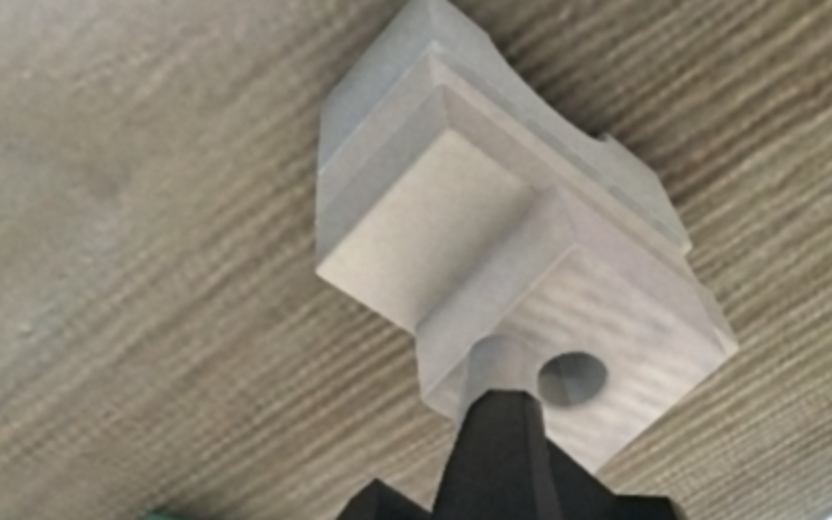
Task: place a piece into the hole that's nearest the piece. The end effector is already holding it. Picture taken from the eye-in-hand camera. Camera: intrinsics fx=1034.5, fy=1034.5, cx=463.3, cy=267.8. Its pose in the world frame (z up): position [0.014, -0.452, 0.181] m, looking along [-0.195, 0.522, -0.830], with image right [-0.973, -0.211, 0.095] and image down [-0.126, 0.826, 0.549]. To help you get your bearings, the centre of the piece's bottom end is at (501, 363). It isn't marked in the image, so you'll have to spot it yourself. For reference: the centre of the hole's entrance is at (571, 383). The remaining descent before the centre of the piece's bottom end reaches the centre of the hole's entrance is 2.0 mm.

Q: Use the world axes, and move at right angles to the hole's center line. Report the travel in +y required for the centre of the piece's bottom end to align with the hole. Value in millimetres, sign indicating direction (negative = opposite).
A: +4
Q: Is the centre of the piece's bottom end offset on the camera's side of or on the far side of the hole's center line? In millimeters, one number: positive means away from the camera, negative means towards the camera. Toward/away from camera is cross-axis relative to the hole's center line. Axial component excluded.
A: -8
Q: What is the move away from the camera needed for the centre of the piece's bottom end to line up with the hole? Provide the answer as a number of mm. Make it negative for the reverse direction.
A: +8
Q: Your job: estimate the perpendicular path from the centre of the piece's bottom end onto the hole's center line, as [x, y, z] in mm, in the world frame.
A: [-10.7, 3.5, 0.0]
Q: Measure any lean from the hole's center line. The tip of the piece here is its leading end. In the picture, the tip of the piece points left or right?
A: right
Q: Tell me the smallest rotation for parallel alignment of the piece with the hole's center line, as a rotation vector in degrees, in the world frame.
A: [-1, -11, 0]
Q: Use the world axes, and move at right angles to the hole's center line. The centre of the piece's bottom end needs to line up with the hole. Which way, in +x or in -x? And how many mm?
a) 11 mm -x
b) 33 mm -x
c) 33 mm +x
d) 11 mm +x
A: a
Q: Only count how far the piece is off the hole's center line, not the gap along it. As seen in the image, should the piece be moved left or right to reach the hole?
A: Right
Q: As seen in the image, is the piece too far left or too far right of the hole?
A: Too far left
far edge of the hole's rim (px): (577, 410)
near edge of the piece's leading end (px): (494, 333)
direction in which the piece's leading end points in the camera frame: [0.09, -0.51, 0.86]
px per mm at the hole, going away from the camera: 5.8
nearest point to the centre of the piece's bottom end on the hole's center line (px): (574, 393)
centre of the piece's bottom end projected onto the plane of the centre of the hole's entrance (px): (499, 353)
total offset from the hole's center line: 11 mm
